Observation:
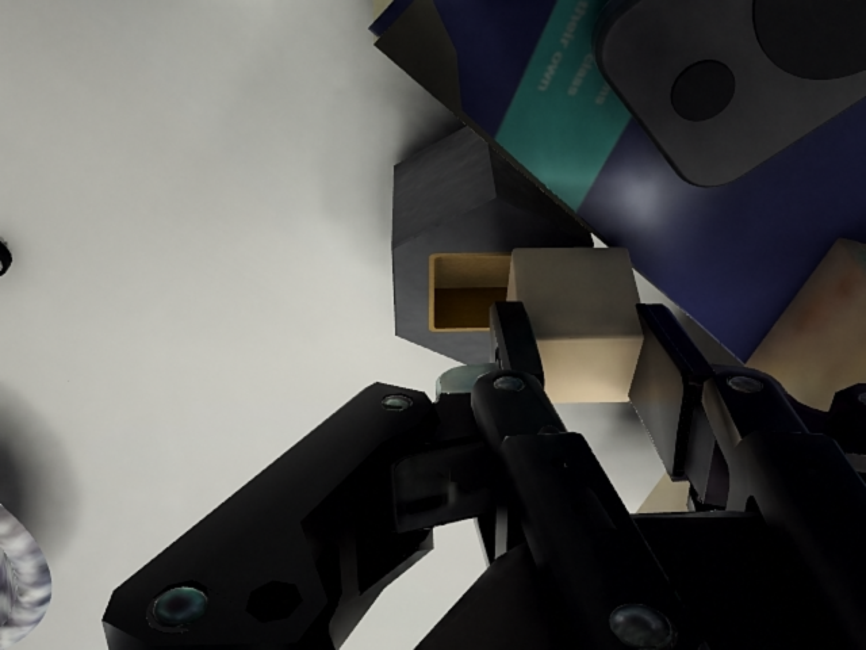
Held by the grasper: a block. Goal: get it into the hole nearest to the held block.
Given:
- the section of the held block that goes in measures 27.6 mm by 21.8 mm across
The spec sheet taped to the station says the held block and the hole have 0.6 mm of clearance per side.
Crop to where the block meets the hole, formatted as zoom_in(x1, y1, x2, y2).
zoom_in(380, 20, 840, 480)
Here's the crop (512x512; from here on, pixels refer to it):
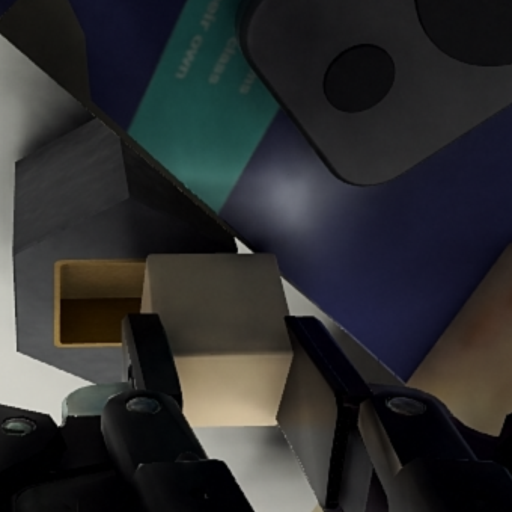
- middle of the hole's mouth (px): [122, 304]
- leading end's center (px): [204, 290]
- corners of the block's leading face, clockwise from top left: [145, 252], [275, 250], [257, 325], [138, 326]
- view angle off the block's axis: 44 degrees
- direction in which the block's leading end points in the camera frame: [-0.03, -0.72, 0.70]

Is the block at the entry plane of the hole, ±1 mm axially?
no
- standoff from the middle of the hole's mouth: 6 mm
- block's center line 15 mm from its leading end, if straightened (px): [215, 334]
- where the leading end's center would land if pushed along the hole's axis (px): [200, 274]

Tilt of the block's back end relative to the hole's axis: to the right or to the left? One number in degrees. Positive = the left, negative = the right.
1

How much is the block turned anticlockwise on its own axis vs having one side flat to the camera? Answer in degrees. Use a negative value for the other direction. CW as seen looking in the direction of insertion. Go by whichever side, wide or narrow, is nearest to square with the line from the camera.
-16

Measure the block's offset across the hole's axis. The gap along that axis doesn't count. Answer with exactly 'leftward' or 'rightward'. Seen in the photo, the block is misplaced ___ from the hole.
rightward

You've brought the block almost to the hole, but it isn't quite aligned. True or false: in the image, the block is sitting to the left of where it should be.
False

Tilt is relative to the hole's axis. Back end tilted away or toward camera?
away

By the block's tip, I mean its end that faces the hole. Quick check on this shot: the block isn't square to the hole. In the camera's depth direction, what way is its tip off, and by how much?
Toward the camera, 6°

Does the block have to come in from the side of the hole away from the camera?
No

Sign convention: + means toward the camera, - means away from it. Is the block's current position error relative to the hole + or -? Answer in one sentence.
The error is +.
